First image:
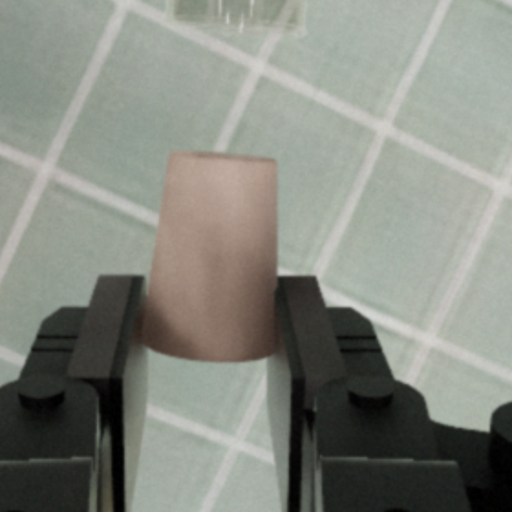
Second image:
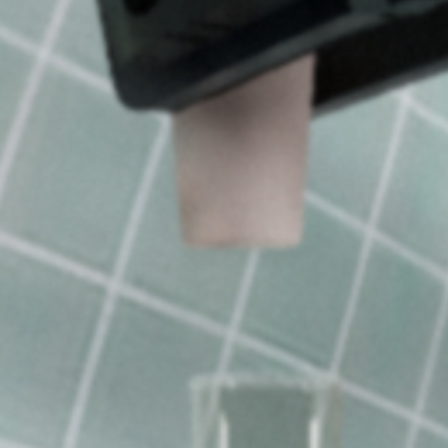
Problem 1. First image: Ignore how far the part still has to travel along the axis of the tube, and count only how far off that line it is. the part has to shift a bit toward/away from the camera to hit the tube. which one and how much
toward, 3.8 mm
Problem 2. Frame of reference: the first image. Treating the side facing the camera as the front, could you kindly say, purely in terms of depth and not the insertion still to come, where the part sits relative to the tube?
Behind it
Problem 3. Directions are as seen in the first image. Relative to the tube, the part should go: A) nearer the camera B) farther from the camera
A
